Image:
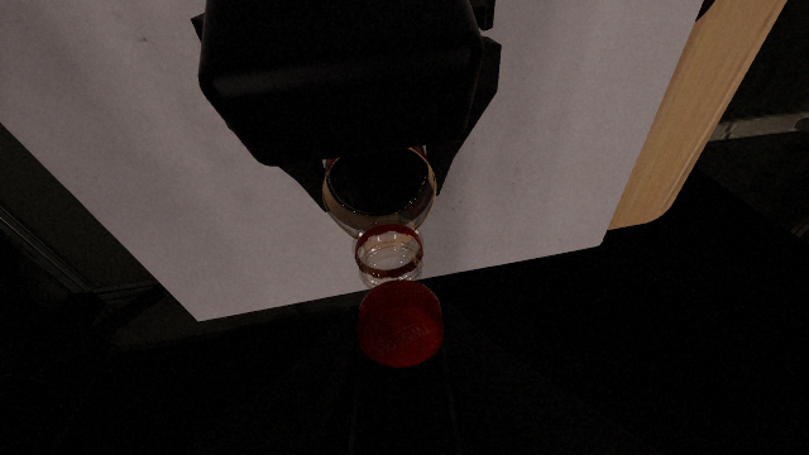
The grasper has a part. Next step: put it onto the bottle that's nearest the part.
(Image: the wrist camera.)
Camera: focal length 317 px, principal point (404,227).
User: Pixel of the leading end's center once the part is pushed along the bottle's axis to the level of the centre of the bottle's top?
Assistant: (393,273)
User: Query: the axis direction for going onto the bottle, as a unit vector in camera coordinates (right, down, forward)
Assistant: [-0.14, -0.65, 0.75]
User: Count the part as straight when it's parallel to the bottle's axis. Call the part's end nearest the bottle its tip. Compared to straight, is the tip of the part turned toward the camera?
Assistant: No
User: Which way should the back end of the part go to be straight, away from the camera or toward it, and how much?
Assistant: Away from the camera, 17 degrees.
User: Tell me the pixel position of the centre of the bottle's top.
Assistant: (392,276)
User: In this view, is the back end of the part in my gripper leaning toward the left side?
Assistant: Yes
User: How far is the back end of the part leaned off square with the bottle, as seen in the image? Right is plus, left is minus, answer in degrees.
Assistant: -4°
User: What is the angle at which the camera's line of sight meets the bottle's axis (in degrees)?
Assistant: 50 degrees
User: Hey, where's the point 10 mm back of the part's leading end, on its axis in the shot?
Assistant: (400,332)
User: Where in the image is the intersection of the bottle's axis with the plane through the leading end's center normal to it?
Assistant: (398,316)
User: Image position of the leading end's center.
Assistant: (400,313)
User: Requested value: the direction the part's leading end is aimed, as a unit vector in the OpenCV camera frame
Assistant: [-0.04, -0.41, 0.91]
